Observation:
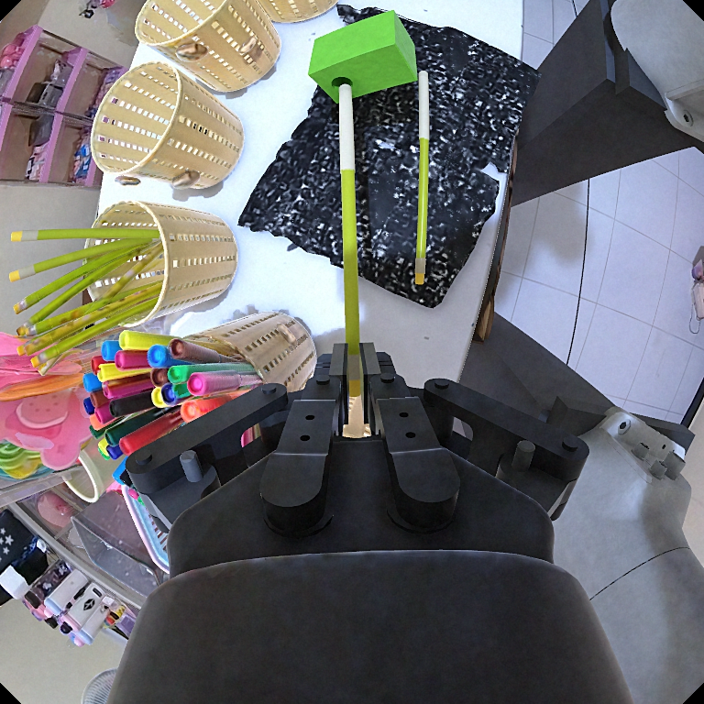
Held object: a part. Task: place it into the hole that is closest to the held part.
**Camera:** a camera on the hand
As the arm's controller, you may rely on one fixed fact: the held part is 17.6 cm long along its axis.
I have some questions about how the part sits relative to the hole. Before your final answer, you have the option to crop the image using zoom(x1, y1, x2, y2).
zoom(280, 40, 380, 140)
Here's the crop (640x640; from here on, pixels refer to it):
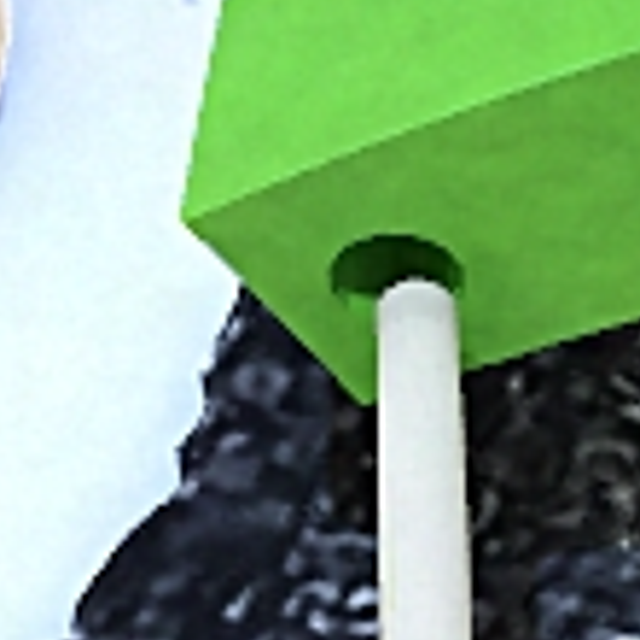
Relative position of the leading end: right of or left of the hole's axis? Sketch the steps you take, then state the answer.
Leading end at [416, 297], hole at [396, 279]
Gap along the axis ≈ 2.6 mm
Pushed straight in, it lands at [417, 280]
Its miss has a component of 21.1 px right
Scale that way ≈ 10.78 px/mm
Offset = 21.1 / 10.78 = 2.0 mm
So: Right
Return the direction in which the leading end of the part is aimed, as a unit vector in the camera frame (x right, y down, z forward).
[-0.03, -1.00, -0.03]
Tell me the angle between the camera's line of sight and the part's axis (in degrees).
46
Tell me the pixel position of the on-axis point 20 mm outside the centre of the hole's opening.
[382, 423]
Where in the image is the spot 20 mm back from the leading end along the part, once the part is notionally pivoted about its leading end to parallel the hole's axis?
[403, 443]
